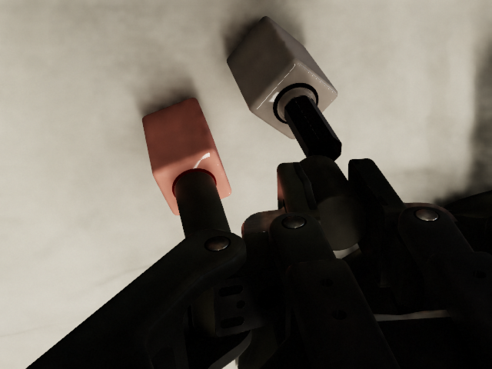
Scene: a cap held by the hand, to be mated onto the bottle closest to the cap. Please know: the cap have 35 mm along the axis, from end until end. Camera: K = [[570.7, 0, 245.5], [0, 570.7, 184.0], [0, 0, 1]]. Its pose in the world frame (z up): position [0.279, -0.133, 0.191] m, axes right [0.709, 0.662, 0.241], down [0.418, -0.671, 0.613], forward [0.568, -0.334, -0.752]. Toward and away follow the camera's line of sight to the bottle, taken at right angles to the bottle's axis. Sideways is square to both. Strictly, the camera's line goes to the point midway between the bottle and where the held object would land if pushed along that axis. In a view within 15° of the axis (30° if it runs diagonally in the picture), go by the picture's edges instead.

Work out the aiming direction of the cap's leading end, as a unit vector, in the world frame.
[0.34, -0.12, -0.93]

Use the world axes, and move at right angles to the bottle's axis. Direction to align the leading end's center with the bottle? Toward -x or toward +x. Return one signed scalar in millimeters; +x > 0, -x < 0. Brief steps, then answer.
Move to the right ≈ 7.2 mm, along [0.33, 0.94, 0.00]
Move further from the camera ≈ 2.1 mm, along [0.94, -0.33, 0.00]
x: 7.2 × 0.33 + 2.1 × 0.94 = 4.4 mm
Answer: 4.4

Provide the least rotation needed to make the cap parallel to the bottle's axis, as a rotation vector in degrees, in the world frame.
[7, 20, 0]

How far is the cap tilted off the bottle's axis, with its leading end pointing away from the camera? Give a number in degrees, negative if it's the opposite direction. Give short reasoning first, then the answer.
Leading end at (315, 179)
30 mm back along its center line: (334, 216)
If it were straight, that would be at (350, 243)
The difference has a component of 25.5 px nearer to the camera
At about 2.34 px/mm, that's 25.5 / 2.34 = 10.9 mm
Its rear end leans asin(10.9 / 30) = 21° that way, so its leading end points further from the camera
Answer: 21

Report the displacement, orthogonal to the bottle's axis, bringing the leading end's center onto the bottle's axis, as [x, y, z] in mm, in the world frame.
[4.4, 6.1, 0.0]

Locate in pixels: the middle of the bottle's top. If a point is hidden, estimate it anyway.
(325, 152)

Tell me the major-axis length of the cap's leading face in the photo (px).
52 px

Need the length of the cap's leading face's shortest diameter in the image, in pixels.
48 px

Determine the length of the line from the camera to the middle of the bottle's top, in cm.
19.7 cm

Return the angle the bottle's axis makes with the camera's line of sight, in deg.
42°

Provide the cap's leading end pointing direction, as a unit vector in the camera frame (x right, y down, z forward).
[-0.06, -0.35, 0.94]

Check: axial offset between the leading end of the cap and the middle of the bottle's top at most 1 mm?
no

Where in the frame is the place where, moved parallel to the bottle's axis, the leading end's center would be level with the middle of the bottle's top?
(304, 158)

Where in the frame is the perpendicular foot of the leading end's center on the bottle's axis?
(337, 172)

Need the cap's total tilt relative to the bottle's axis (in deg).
21°
